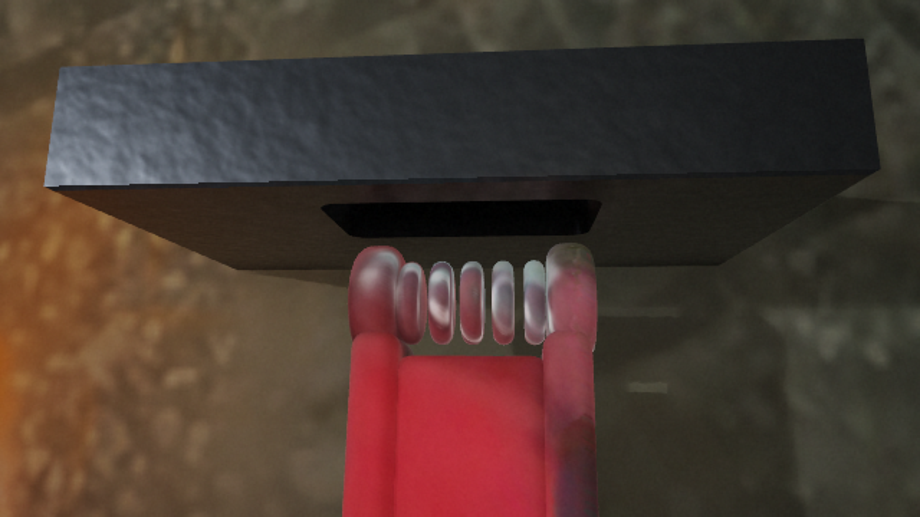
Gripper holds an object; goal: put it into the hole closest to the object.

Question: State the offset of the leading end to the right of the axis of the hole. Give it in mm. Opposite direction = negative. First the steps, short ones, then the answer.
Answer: Leading end at (474, 246), hole at (463, 220)
Gap along the axis ≈ 2.8 mm
Pushed straight in, it lands at (474, 232)
Its miss has a component of 11.0 px right
Scale that way ≈ 5.6 px/mm
Offset = 11.0 / 5.6 = 2.0 mm
=> 2.0

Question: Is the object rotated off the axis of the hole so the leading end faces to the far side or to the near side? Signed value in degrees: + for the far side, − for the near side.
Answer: 4

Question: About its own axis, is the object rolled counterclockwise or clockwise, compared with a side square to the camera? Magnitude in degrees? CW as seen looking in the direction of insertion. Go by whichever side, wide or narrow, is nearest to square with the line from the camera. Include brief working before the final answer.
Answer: Across its leading end, its midline runs from (364, 248) to (588, 244)
Square to the camera, that would run from (362, 245) to (586, 247)
So it's rolled about 5° counterclockwise
=> counterclockwise, 5°

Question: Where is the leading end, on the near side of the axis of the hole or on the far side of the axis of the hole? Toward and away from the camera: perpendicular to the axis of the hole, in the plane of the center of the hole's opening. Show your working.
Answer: Leading end at (474, 246), hole at (463, 220)
Gap along the axis ≈ 2.8 mm
Pushed straight in, it lands at (474, 232)
Its miss has a component of 11.1 px to the far side
Scale that way ≈ 1.36 px/mm
Offset = 11.1 / 1.36 = 8.2 mm
=> far side

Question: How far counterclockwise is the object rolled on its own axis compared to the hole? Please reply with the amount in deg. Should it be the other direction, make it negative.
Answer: 1

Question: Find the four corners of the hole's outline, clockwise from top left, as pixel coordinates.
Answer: (315, 203), (604, 198), (587, 235), (352, 238)

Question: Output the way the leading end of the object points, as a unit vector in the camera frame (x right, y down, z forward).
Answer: [0.01, -0.97, 0.26]

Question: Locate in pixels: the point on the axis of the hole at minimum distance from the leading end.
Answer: (463, 236)
